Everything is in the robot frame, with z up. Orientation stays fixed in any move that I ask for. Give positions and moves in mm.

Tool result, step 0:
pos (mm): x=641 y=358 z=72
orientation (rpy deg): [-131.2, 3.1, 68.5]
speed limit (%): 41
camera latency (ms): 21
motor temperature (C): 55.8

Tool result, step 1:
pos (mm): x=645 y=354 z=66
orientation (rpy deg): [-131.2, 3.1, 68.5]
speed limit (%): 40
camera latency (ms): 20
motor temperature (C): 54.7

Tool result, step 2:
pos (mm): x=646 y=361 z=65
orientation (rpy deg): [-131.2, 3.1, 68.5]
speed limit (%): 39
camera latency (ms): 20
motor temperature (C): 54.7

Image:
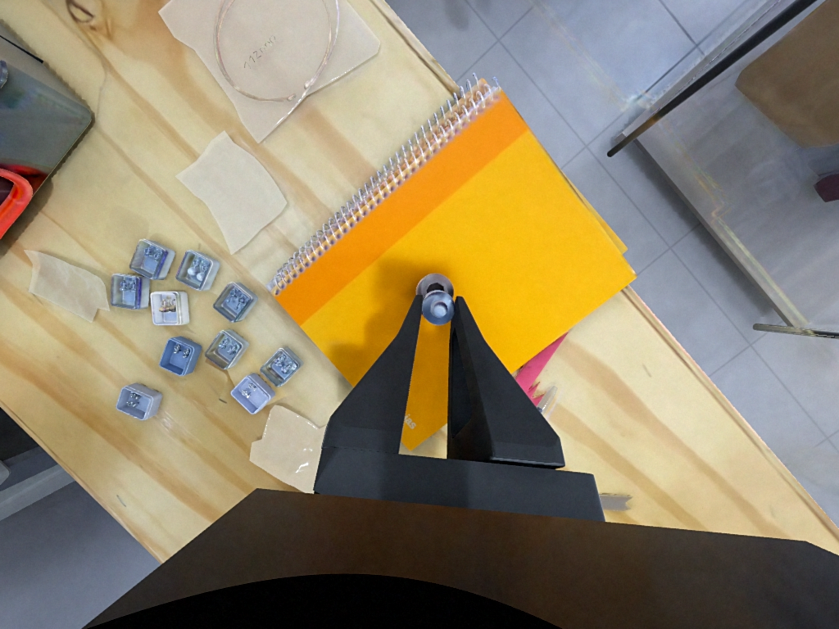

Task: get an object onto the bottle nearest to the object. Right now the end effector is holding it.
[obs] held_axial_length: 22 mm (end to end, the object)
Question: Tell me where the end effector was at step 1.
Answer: x=645 y=354 z=66
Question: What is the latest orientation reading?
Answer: [-131.2, 3.1, 68.5]
